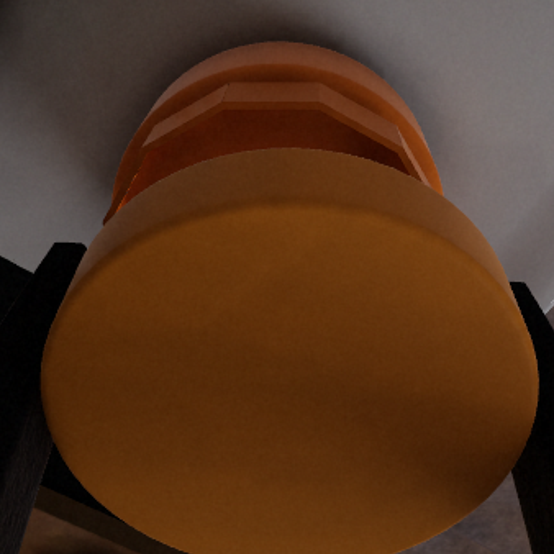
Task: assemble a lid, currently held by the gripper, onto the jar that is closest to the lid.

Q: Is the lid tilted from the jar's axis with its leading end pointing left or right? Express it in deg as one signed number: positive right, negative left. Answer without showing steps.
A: -1.4
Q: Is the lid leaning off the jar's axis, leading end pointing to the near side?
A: yes
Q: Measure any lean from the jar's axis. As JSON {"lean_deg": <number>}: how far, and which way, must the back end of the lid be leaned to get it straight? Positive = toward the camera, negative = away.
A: {"lean_deg": 5.3}
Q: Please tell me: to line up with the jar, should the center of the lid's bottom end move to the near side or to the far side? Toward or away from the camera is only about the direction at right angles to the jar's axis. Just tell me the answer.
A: near side
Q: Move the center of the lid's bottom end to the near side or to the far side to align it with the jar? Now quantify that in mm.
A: 2.5 mm to the near side
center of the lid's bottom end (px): [291, 342]
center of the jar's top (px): [274, 263]
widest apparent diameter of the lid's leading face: 444 px
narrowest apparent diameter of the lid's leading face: 346 px
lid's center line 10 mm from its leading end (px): [289, 385]
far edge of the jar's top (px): [263, 402]
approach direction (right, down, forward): [0.02, -0.37, 0.93]
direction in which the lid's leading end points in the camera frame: [0.01, -0.46, 0.89]
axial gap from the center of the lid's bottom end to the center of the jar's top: 21.4 mm
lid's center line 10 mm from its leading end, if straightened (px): [288, 381]
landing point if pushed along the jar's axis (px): [294, 276]
